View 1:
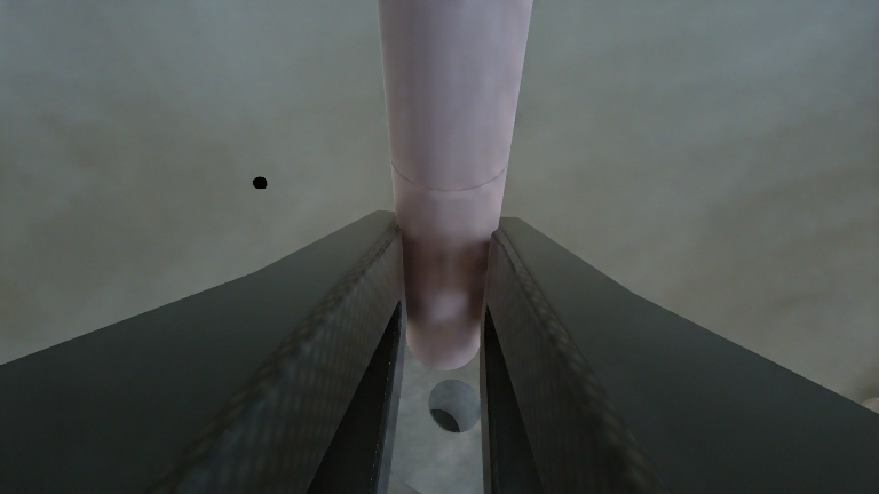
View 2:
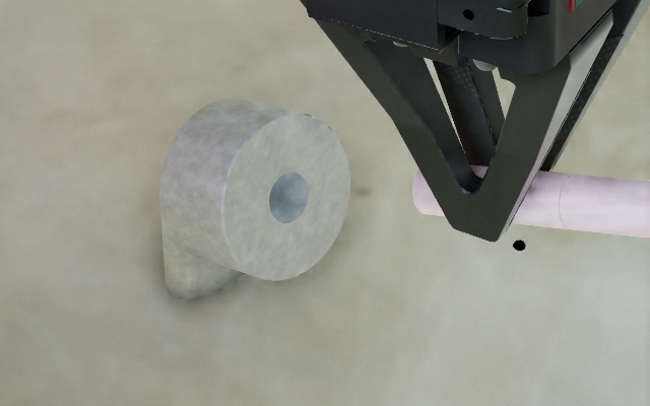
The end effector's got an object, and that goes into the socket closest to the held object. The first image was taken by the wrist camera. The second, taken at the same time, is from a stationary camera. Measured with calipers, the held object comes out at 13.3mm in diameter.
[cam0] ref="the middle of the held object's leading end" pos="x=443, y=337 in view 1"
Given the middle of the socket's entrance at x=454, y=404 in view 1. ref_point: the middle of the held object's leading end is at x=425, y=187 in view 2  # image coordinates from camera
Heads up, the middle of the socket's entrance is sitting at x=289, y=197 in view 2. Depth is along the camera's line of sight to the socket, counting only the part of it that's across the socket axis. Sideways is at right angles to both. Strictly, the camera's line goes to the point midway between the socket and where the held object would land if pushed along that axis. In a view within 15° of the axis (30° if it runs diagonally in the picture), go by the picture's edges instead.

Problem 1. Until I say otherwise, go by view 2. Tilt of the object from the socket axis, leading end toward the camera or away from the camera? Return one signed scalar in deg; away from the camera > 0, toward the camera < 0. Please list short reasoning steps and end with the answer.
If it were straight, the object would be seen about 47° from end-on
It's seen about 57° from end-on
Its rear end leans 57 - 47 = 10° away from the camera, so its leading end points toward the camera
Answer: -10
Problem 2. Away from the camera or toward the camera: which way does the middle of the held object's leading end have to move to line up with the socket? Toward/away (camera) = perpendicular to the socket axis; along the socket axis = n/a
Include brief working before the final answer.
View 2: leading end at x=425, y=187, socket at x=289, y=197
View 1: leading end at x=443, y=337, socket at x=454, y=404
Let g be the gap along the axis, d the offset away from view 2's camera, and s the offset downward in view 2
s ≈ -11.5 mm
In view 2 it looks 32.5 mm out along the axis: 0.68 g + 0.73 d + 0.01 s = 32.5
In view 1 it looks -8.1 mm across the axis (right is positive): -0.98 d + 0.2 s = -8.1
Solving: g = 41.6 mm, d = 5.9 mm
Answer: toward
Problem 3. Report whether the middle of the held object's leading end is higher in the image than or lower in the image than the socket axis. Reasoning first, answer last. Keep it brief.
Leading end at x=425, y=187, socket at x=289, y=197
Gap along the axis ≈ 41.6 mm
Pushed straight in, it lands at x=315, y=160
Its miss has a component of 42.8 px up in the image
Scale that way ≈ 3.73 px/mm
Offset = 42.8 / 3.73 = 11.5 mm
Answer: higher
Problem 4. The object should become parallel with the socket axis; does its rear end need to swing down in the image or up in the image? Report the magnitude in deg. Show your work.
Leading end at x=425, y=187
50 mm back along its center line: x=603, y=204
If it were straight, that would be at x=580, y=226
The difference has a component of 27.4 px up in the image
At about 4.29 px/mm, that's 27.4 / 4.29 = 6.4 mm
Its rear end leans asin(6.4 / 50) = 7° that way, so its leading end points down in the image
Answer: down, 7 degrees
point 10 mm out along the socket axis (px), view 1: x=464, y=389
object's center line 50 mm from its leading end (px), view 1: x=451, y=83
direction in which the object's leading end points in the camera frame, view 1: [-0.01, 0.65, 0.76]
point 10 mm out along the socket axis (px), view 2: x=314, y=204
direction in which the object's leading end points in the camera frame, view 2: [-0.80, -0.08, 0.59]
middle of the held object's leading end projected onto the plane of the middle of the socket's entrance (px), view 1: x=407, y=417
